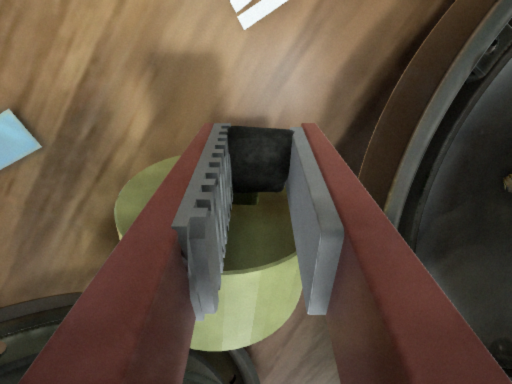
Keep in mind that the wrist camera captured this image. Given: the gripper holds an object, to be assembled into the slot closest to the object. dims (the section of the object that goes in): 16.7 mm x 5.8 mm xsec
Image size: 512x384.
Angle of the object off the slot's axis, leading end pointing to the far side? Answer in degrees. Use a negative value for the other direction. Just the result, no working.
18
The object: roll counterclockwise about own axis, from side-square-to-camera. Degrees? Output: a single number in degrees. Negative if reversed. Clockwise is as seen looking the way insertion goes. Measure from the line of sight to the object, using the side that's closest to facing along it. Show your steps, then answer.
Across its leading end, its midline runs from (229,188) to (282,190)
Square to the camera, that would run from (229,186) to (282,192)
So it's rolled about 6° counterclockwise
=> 6
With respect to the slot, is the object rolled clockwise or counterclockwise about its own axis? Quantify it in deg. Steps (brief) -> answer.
Across its leading end, its midline runs from (229,188) to (282,190)
Matched to the slot, that would run from (229,188) to (282,190)
So it's rolled about 0°
=> 0°
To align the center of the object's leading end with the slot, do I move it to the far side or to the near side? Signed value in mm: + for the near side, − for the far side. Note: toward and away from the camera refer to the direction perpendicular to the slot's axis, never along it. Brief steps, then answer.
Leading end at (256,189), slot at (223,193)
Gap along the axis ≈ 4.0 mm
Pushed straight in, it lands at (254,200)
Its miss has a component of 4.7 px to the near side
Scale that way ≈ 1.88 px/mm
Offset = 4.7 / 1.88 = 2.5 mm
=> -2.5
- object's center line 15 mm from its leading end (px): (261,151)
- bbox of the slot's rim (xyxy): [187, 183, 258, 205]
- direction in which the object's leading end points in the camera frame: [-0.08, 0.63, 0.78]
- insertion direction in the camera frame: [-0.10, 0.83, 0.55]
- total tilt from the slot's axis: 18°
